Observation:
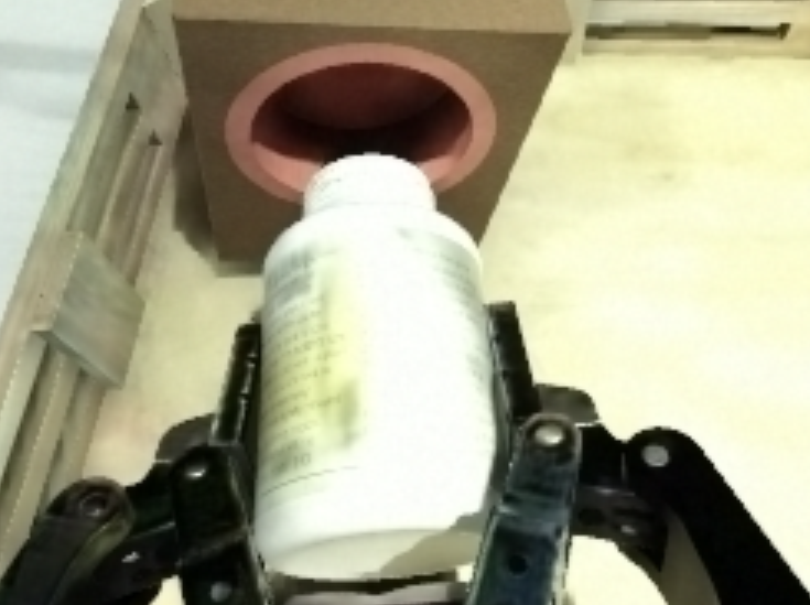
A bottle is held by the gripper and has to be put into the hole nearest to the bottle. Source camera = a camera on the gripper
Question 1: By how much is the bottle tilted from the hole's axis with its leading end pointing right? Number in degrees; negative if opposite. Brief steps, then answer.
Leading end at [368, 194]
50 mm back along its center line: [377, 357]
If it were straight, that would be at [380, 364]
The difference has a component of 2.2 px left
At about 4.12 px/mm, that's 2.2 / 4.12 = 0.5 mm
Its tail end leans asin(0.5 / 50) = 1° that way, so its leading end points right
Final answer: 1

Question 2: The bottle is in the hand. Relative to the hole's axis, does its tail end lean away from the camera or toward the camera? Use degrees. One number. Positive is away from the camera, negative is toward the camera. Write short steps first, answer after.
If it were straight, the bottle would be seen about 57° from end-on
It's seen about 52° from end-on
Its tail end leans 57 - 52 = 5° toward the camera, so its leading end points away from the camera
Final answer: -5

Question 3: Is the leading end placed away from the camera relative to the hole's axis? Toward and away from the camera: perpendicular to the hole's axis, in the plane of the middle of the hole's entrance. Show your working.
Leading end at [368, 194], hole at [363, 140]
Gap along the axis ≈ 2.5 mm
Pushed straight in, it lands at [368, 187]
Its miss has a component of 46.8 px away from the camera
Scale that way ≈ 2.17 px/mm
Offset = 46.8 / 2.17 = 21.6 mm
Final answer: Yes

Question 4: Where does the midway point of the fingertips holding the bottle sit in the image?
[379, 333]

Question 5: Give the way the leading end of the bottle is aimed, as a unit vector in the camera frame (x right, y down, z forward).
[-0.08, -0.82, 0.57]

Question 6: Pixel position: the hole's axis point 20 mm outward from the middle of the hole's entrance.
[367, 206]

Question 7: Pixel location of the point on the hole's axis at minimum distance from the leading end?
[363, 148]

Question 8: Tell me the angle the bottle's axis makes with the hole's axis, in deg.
5
